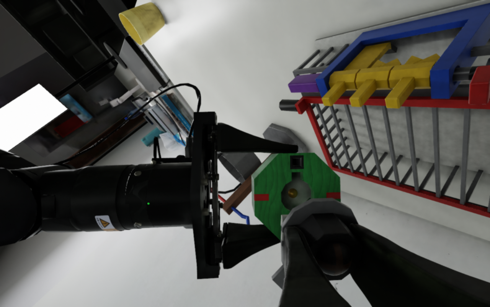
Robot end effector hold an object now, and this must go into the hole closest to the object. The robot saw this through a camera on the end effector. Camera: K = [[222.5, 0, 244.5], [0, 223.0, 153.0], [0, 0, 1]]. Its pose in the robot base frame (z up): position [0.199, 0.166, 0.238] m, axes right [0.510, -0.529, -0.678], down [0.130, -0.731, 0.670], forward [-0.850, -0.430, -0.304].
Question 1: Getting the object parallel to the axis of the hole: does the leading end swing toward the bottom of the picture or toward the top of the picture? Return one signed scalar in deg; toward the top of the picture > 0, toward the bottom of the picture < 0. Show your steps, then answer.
Leading end at [309, 217]
30 mm back along its center line: [331, 254]
If it were straight, that would be at [330, 235]
The difference has a component of 20.9 px toward the bottom of the picture
At about 2.22 px/mm, that's 20.9 / 2.22 = 9.4 mm
Its rear end leans asin(9.4 / 30) = 18° that way, so its leading end points toward the top of the picture
Answer: -18
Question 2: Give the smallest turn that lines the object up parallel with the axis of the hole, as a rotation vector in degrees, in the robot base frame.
[-9, 8, 14]
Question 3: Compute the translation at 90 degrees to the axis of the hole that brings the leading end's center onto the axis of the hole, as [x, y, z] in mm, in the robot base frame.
[0.4, 2.7, -5.6]
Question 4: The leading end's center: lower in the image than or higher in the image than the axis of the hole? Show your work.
Leading end at [309, 217], hole at [297, 196]
Gap along the axis ≈ 38.2 mm
Pushed straight in, it lands at [294, 204]
Its miss has a component of 7.5 px toward the bottom of the picture
Scale that way ≈ 1.32 px/mm
Offset = 7.5 / 1.32 = 5.7 mm
Answer: lower
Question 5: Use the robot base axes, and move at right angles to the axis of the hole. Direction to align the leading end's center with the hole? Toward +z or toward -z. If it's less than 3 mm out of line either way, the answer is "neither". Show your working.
Move to the right ≈ 2.6 mm, along [0.49, -0.54, -0.68]
Move toward the bottom of the picture ≈ -5.7 mm, along [0.15, -0.72, 0.68]
z: 2.6 × -0.68 + -5.7 × 0.68 = -5.6 mm
Answer: -z
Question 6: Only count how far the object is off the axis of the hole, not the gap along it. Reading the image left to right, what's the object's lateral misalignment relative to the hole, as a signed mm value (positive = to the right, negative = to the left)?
-2.6 mm
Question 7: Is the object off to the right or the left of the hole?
It's off to the left.
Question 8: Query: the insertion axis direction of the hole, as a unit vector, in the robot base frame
[-0.86, -0.43, -0.28]
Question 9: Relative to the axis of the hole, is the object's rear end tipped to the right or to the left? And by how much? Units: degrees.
2° right
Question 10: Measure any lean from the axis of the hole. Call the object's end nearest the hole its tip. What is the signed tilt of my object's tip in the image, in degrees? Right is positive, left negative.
-2°
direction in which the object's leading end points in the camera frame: [-0.05, -0.29, 0.95]
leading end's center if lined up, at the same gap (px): [314, 207]
